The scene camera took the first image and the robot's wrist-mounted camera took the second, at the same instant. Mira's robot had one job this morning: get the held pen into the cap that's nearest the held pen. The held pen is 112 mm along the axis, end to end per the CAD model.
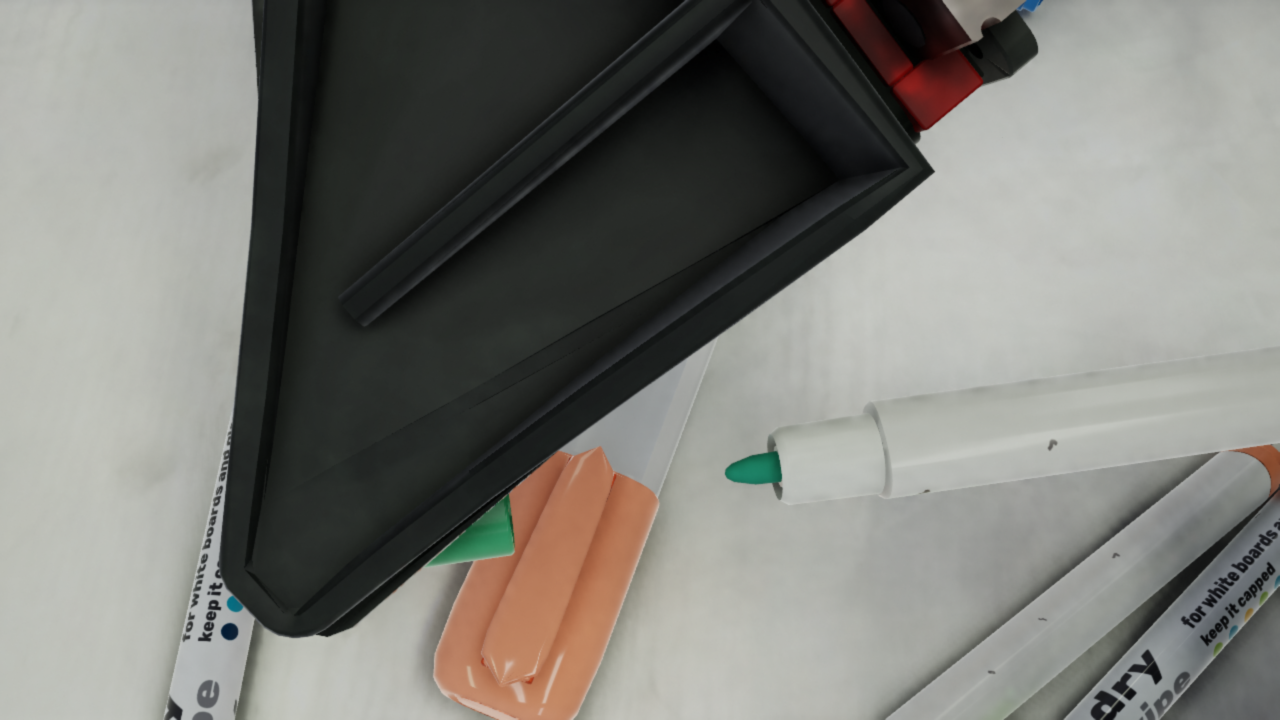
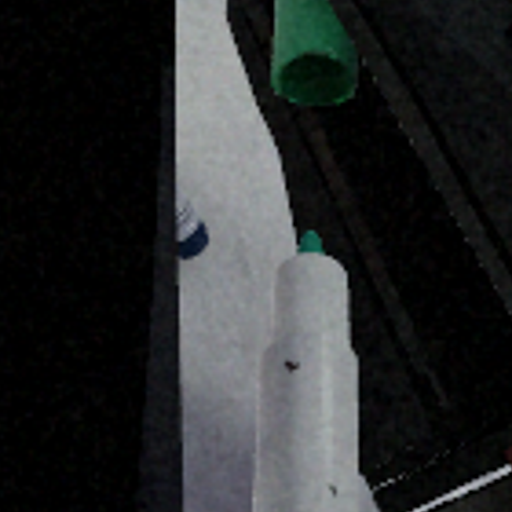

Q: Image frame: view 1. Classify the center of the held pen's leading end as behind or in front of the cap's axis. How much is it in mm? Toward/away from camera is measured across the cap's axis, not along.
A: 0 mm
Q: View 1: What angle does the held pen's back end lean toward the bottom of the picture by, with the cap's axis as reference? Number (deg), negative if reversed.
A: 0
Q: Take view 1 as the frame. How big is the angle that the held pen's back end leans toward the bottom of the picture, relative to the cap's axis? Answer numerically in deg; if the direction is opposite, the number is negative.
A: 0
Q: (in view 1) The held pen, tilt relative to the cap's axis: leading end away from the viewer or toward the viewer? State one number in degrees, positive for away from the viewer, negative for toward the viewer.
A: 1
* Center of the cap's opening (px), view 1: (509,505)
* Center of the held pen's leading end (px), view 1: (724,473)
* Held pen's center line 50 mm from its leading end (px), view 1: (1128,417)
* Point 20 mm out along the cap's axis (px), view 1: (678,481)
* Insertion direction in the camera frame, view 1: [-0.99, 0.13, -0.09]
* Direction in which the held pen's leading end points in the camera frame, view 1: [-0.99, 0.13, -0.08]
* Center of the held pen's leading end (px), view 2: (311,231)
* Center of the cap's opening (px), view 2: (314,80)
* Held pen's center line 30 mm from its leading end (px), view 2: (308,444)
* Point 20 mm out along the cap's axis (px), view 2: (312,195)
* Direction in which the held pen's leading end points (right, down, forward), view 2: [0.00, -0.87, 0.49]
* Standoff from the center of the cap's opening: 26 mm
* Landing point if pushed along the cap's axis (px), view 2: (314,81)
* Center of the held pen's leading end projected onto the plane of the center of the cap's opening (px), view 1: (509,504)
